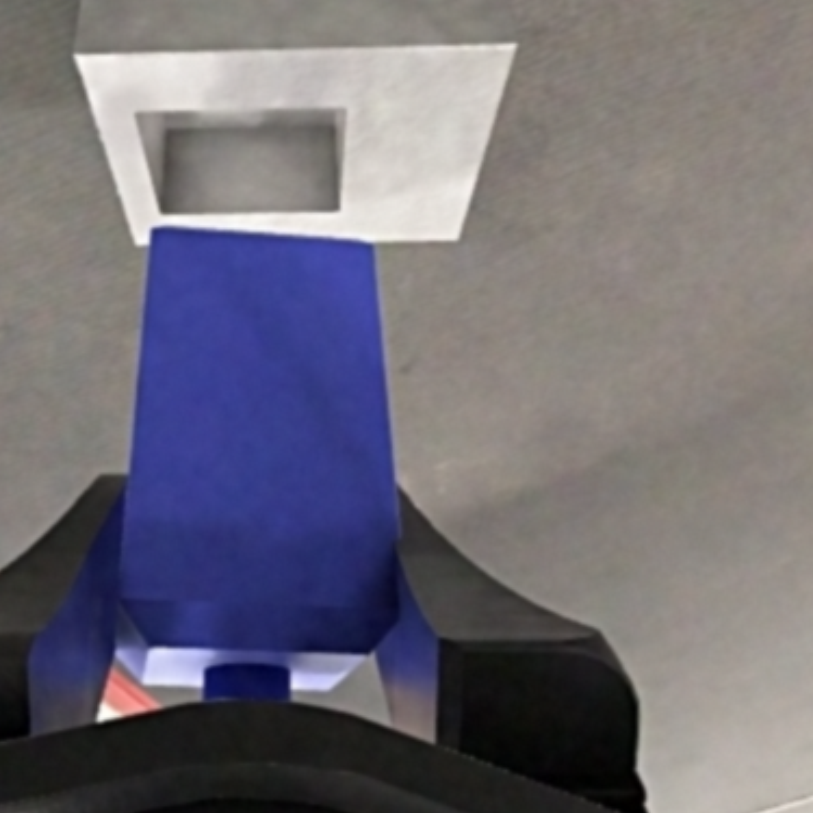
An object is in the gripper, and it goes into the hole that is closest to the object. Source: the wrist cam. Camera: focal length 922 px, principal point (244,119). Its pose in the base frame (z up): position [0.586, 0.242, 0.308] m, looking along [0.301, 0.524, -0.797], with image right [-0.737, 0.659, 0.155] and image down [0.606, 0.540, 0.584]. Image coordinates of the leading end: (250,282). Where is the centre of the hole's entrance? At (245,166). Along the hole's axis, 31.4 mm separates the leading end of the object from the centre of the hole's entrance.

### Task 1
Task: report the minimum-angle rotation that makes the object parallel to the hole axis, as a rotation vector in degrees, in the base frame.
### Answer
[-4, 3, 1]

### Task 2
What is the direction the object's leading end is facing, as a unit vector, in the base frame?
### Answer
[-0.28, -0.07, -0.96]

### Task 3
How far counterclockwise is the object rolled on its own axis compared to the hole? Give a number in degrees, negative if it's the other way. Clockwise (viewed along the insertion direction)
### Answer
-10

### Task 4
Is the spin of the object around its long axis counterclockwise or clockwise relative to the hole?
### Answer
clockwise

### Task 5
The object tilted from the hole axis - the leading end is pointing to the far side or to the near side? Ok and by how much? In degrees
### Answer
far side, 5°

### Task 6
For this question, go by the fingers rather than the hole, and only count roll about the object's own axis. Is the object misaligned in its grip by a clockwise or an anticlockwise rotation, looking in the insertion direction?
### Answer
Clockwise

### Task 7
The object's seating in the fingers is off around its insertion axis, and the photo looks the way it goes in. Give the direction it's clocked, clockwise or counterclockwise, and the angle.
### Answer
clockwise, 8°

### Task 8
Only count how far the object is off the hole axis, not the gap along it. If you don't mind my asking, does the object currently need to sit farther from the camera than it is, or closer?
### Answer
farther

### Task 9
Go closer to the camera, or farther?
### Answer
Farther.

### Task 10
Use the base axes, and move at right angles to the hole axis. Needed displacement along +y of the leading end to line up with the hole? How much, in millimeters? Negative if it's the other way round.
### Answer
0.2

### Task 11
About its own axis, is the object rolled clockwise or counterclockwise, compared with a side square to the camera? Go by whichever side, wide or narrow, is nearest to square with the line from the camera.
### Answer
clockwise

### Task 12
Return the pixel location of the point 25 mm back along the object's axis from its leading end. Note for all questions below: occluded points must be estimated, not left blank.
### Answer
(249,390)

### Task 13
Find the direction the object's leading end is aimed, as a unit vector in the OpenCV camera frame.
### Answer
[0.01, -0.77, 0.64]

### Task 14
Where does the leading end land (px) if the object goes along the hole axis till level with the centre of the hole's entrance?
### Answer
(250,162)

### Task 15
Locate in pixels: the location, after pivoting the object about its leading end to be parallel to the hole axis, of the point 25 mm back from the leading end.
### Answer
(249,394)
